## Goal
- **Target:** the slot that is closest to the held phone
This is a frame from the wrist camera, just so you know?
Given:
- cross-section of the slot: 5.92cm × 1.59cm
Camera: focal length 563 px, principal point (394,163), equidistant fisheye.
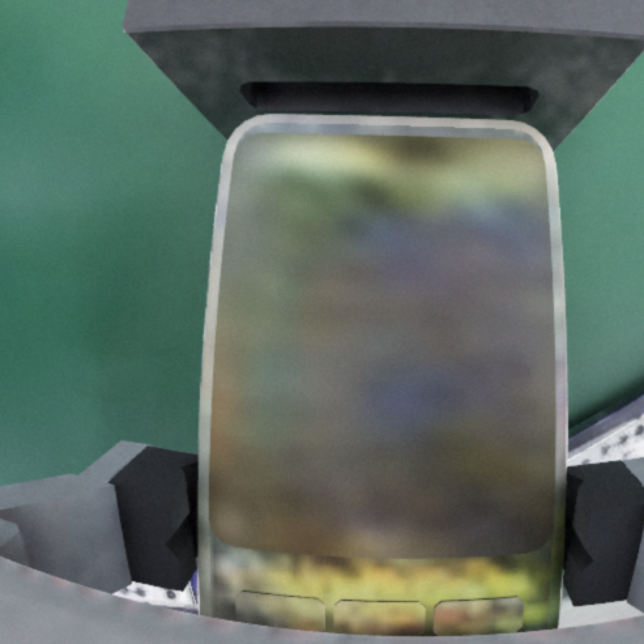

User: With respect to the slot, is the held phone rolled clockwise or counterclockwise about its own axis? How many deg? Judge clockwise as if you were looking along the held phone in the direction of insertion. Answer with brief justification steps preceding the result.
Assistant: Across its leading end, its midline runs from (251,122) to (529,129)
Matched to the slot, that would run from (251,123) to (530,127)
So it's rolled about 2° clockwise
Final answer: 2° clockwise

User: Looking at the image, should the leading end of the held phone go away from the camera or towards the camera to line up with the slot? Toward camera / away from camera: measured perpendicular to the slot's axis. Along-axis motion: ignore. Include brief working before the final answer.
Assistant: Leading end at (390,125), slot at (388,98)
Gap along the axis ≈ 9.5 mm
Pushed straight in, it lands at (391,75)
Its miss has a component of 23.0 px towards the camera
Scale that way ≈ 2.02 px/mm
Offset = 23.0 / 2.02 = 11.4 mm
Final answer: away

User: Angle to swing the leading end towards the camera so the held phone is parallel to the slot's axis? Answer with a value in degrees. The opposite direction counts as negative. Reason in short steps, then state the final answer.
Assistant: Leading end at (390,125)
50 mm back along its center line: (383,424)
If it were straight, that would be at (382,419)
The difference has a component of 6.8 px towards the camera
At about 1.21 px/mm, that's 6.8 / 1.21 = 5.6 mm
Its rear end leans asin(5.6 / 50) = 6° that way, so its leading end points away from the camera
Final answer: 6

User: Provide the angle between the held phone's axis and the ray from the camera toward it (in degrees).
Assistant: 65
